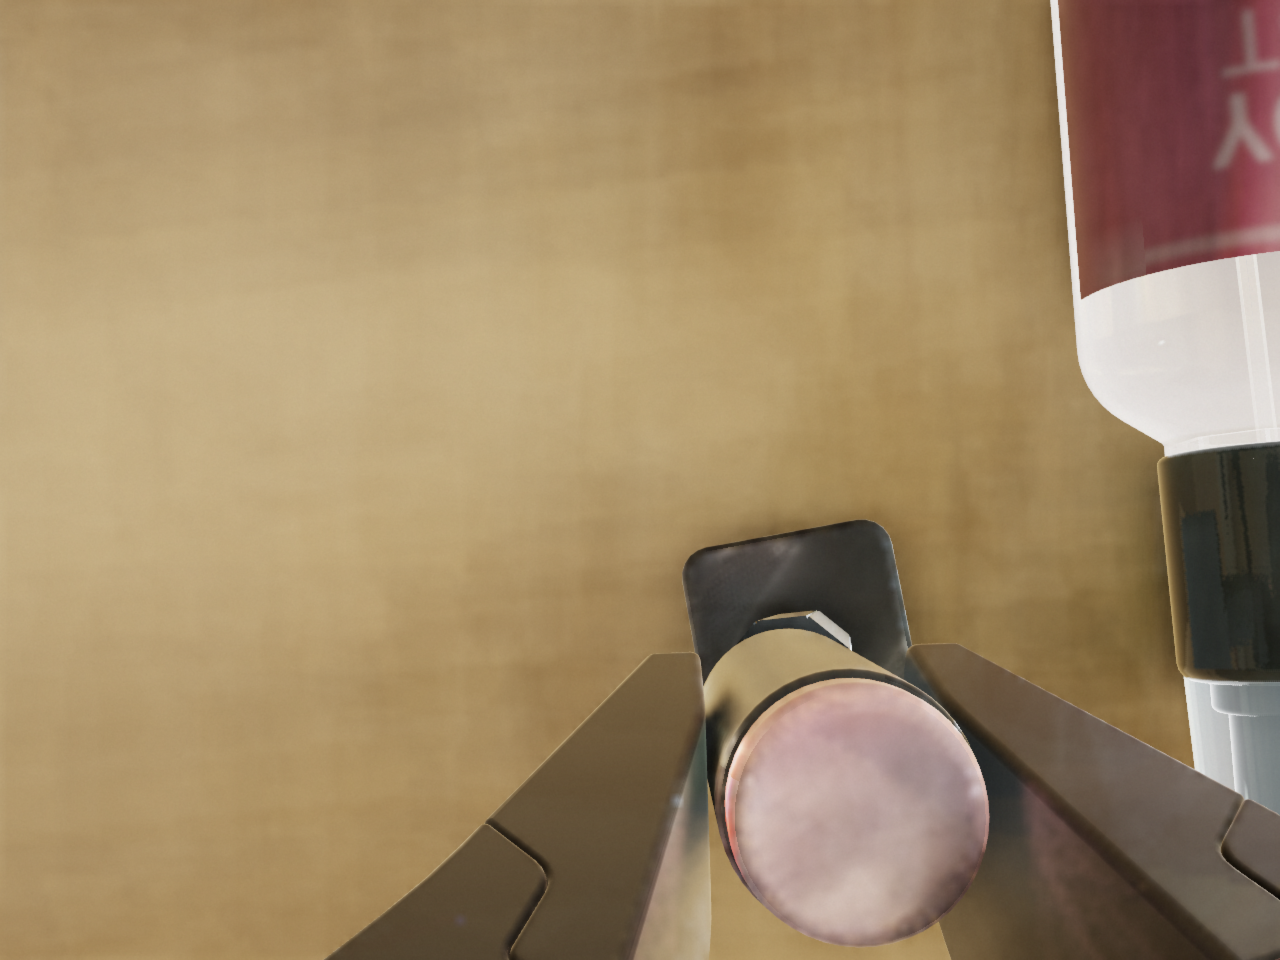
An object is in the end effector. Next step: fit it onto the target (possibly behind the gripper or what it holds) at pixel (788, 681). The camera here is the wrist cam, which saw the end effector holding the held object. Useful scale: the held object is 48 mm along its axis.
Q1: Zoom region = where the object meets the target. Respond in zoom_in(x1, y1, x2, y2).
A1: zoom_in(640, 540, 980, 880)
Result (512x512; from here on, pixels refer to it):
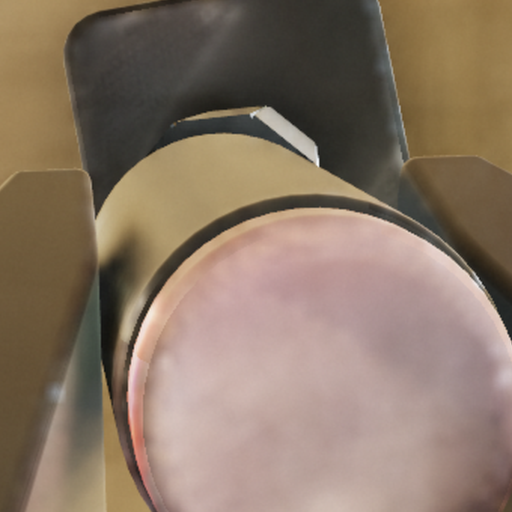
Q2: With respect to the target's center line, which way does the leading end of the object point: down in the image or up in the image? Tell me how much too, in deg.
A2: Up, 1 deg
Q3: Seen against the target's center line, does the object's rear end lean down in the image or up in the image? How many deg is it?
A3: Down, 1 deg
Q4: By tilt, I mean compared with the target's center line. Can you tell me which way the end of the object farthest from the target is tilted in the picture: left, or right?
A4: Right
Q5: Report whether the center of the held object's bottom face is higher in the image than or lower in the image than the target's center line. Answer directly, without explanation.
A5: Lower
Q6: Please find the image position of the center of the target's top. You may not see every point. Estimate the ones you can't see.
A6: (223, 213)
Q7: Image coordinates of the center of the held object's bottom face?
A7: (224, 272)
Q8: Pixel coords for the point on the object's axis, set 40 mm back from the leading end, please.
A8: (308, 385)
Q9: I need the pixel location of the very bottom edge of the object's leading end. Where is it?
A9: (225, 413)
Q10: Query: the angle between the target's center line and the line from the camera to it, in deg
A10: 5 deg
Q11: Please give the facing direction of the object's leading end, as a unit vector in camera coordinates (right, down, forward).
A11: [0.02, 0.06, 1.00]
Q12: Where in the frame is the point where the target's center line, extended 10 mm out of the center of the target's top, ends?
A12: (216, 225)
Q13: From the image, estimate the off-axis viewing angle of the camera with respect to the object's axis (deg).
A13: 8 deg
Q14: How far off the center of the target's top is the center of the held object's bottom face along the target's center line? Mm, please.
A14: Unclear from nearly end-on: about 0 to 9 mm. A side view would help.
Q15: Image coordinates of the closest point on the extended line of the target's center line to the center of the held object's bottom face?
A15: (222, 216)
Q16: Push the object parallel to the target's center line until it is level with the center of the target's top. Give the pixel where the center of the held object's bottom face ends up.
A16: (226, 269)
